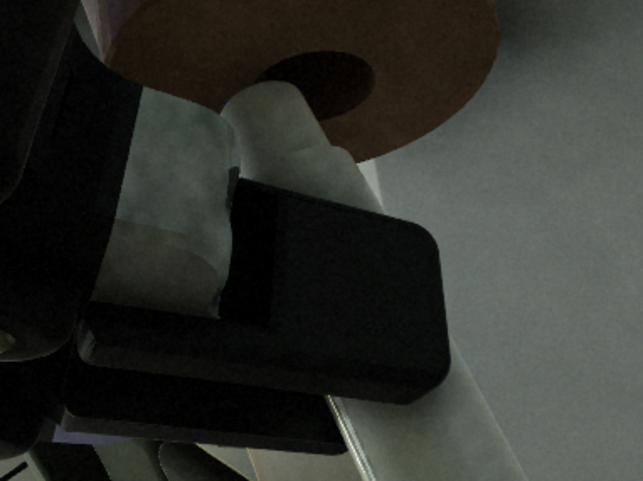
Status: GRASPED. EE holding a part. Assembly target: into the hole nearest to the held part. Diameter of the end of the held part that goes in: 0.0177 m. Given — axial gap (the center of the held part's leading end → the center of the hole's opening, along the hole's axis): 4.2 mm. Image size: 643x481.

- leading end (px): [259, 107]
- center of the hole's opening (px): [314, 89]
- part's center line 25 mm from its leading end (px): [328, 246]
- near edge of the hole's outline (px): [309, 52]
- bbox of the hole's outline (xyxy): [250, 50, 375, 122]
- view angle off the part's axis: 57°
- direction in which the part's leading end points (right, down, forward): [-0.46, -0.83, 0.31]
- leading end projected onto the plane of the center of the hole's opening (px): [254, 83]
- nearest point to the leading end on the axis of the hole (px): [319, 112]
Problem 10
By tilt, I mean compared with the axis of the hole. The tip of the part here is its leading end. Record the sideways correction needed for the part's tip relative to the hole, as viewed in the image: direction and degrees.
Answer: Right, 14°
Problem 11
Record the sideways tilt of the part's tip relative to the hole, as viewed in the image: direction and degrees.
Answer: Left, 14°
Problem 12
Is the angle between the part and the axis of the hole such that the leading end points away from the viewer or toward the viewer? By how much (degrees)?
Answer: 2° away
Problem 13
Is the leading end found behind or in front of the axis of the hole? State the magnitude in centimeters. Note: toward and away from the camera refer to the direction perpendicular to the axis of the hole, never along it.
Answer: 0.4 cm in front
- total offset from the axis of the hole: 1.0 cm
